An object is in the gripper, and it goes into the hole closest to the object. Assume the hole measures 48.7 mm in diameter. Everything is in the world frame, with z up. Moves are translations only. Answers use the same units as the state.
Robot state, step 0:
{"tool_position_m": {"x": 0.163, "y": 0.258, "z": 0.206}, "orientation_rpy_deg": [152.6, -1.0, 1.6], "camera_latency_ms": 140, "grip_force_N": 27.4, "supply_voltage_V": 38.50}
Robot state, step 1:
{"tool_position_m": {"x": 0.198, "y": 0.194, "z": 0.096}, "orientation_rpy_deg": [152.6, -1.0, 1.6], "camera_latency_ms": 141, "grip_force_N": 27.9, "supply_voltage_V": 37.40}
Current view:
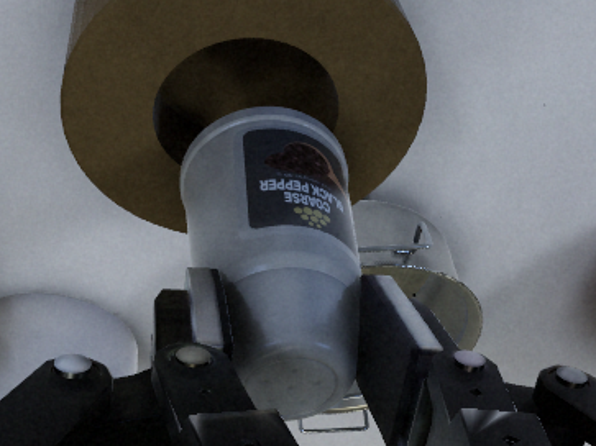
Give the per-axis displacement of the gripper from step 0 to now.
{"x": 0.035, "y": -0.064, "z": -0.110}
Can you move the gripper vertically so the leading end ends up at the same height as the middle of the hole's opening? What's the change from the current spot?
{"x": 0.000, "y": 0.000, "z": -0.005}
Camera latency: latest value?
141 ms
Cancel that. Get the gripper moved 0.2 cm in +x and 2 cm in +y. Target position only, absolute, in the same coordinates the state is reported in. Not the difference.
{"x": 0.200, "y": 0.214, "z": 0.096}
